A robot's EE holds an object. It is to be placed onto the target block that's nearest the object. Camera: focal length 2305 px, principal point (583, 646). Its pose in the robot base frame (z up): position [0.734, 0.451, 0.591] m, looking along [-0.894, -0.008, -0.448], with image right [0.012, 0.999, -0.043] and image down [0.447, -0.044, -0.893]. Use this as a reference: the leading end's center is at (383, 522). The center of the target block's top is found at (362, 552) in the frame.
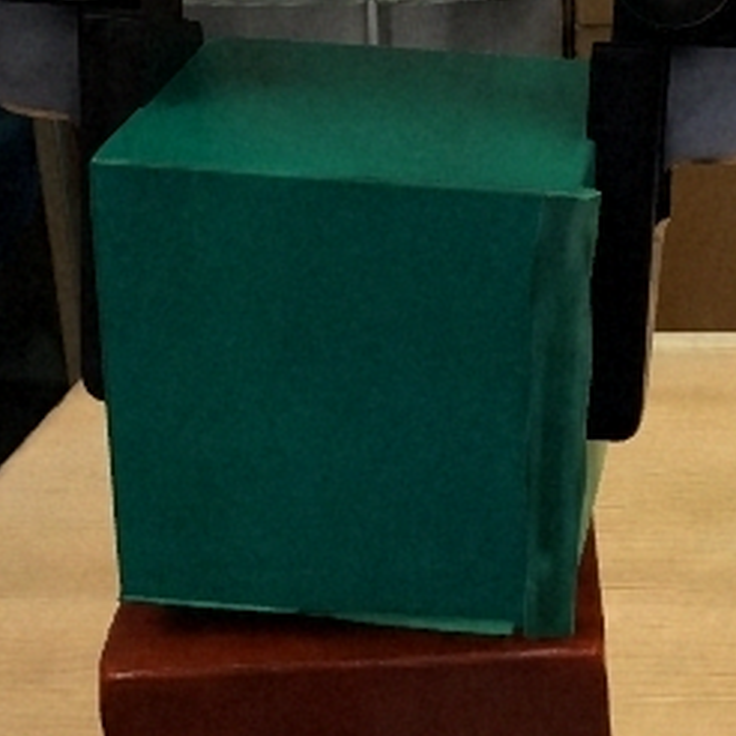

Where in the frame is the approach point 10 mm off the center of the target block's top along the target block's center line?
(354, 464)
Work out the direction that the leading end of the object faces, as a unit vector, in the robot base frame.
[-0.06, -0.07, -1.00]
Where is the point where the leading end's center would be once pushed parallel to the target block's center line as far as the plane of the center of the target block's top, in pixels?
(385, 547)
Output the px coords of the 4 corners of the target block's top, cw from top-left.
(158, 473), (591, 451), (607, 647), (86, 673)
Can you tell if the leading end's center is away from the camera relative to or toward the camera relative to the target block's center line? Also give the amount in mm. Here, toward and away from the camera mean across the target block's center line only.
away, 1 mm
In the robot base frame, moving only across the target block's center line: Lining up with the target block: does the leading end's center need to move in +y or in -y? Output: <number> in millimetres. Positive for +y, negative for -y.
-2
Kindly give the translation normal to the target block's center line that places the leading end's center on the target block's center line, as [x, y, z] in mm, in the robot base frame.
[1.0, -2.4, 0.0]
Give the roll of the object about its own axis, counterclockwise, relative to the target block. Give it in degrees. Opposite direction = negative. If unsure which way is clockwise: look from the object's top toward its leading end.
-8
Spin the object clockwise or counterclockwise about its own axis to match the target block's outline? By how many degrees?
counterclockwise, 8°
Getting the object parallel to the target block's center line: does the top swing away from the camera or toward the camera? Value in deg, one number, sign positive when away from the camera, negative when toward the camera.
4
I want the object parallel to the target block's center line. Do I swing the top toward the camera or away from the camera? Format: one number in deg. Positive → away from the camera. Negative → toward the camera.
4
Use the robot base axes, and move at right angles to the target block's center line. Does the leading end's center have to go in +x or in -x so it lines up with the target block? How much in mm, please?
+x, 1 mm
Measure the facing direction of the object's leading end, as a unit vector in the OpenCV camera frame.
[-0.03, 0.87, 0.50]
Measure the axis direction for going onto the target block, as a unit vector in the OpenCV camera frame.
[0.04, 0.89, 0.45]
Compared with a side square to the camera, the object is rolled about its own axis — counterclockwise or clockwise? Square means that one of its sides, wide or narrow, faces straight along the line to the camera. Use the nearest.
clockwise
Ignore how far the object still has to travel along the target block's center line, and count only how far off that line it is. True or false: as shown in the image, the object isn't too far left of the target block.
True
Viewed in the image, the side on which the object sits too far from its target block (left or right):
Right
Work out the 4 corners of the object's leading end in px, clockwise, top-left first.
(225, 420), (614, 448), (570, 644), (114, 608)
